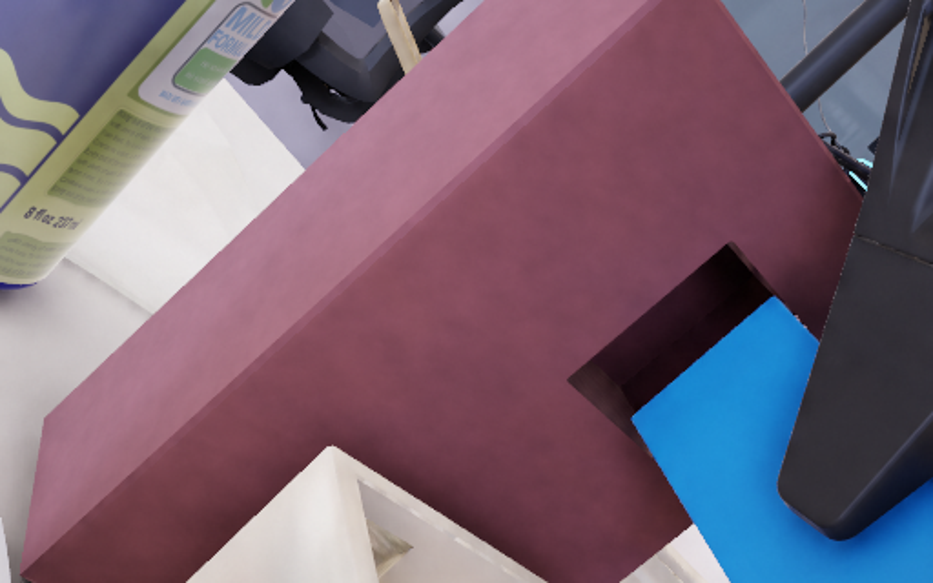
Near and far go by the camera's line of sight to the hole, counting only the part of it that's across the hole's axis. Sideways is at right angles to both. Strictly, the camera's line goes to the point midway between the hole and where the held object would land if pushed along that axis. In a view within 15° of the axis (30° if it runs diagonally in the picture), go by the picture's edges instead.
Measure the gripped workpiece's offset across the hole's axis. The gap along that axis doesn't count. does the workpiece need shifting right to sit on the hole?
no
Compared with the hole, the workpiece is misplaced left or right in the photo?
Right
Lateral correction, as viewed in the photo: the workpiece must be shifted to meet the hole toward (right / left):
Left
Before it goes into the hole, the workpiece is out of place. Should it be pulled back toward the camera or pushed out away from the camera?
Pulled back
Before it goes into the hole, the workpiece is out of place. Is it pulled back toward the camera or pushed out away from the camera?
Pushed out
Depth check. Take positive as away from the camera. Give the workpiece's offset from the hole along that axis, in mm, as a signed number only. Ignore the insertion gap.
+4.1
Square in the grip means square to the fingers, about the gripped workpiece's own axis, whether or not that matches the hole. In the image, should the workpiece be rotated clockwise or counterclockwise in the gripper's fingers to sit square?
clockwise
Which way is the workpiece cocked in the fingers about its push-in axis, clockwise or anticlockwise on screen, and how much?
anticlockwise, 6°
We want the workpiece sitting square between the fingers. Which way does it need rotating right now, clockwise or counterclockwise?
It needs rotating clockwise, by 6°.
